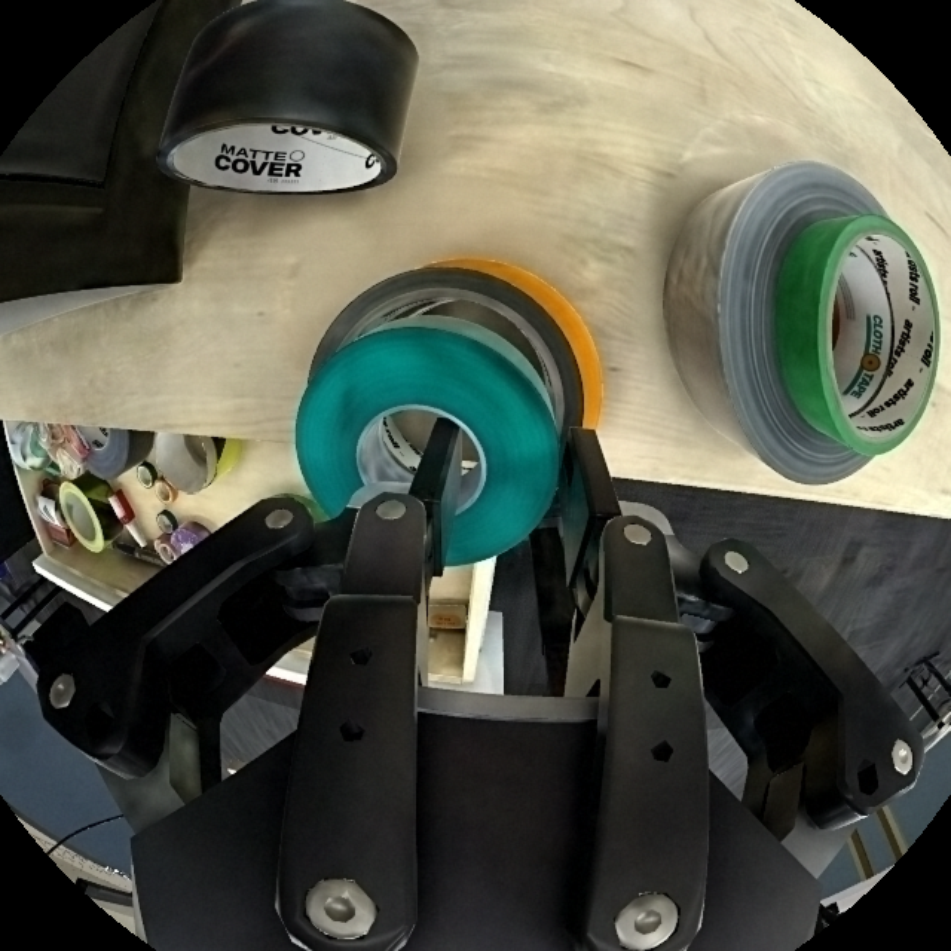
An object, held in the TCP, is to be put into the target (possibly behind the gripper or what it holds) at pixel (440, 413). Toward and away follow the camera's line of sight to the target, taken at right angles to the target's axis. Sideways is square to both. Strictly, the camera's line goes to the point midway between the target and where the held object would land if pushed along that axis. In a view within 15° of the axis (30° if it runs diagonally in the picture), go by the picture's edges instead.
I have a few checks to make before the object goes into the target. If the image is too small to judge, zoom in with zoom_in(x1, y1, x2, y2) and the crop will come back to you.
zoom_in(220, 220, 600, 600)
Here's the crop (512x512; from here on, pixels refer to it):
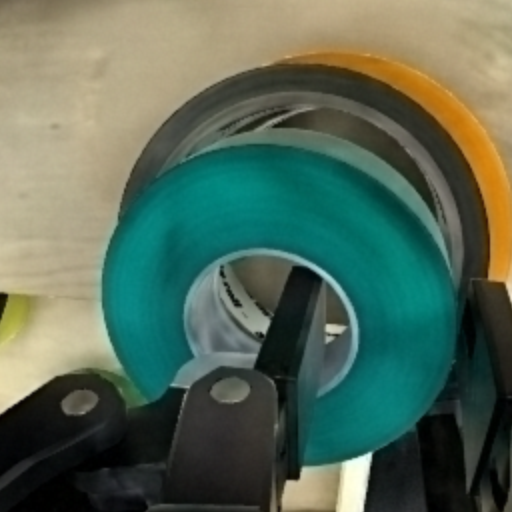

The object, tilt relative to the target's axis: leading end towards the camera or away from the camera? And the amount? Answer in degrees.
towards, 8 degrees

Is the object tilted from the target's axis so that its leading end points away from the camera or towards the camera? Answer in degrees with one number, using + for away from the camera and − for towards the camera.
-8

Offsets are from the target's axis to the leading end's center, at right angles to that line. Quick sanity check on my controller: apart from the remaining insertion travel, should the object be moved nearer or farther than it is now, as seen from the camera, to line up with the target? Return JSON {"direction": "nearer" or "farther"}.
{"direction": "nearer"}

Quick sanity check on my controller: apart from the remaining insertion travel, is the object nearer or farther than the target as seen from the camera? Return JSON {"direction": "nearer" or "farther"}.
{"direction": "farther"}
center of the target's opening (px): x=297, y=261
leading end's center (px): x=287, y=289
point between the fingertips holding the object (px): x=390, y=316
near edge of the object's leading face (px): x=361, y=146
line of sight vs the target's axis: 16 degrees
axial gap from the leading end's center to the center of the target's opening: 11 mm
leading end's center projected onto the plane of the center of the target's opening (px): x=293, y=275
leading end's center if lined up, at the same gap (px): x=290, y=273
